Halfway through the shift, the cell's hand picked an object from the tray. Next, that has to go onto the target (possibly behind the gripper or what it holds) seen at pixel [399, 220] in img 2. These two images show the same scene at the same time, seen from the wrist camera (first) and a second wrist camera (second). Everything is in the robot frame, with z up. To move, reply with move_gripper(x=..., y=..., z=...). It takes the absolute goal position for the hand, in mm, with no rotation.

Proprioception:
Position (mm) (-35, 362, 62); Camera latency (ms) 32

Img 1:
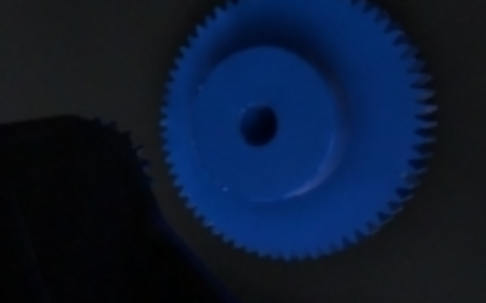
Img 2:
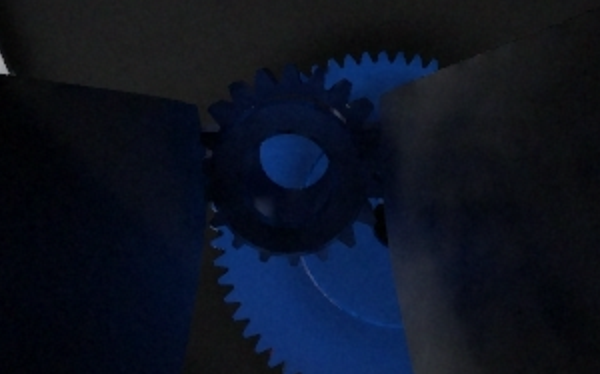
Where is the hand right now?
(-35, 362, 62)
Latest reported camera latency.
32 ms
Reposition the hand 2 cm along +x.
move_gripper(x=-15, y=362, z=62)
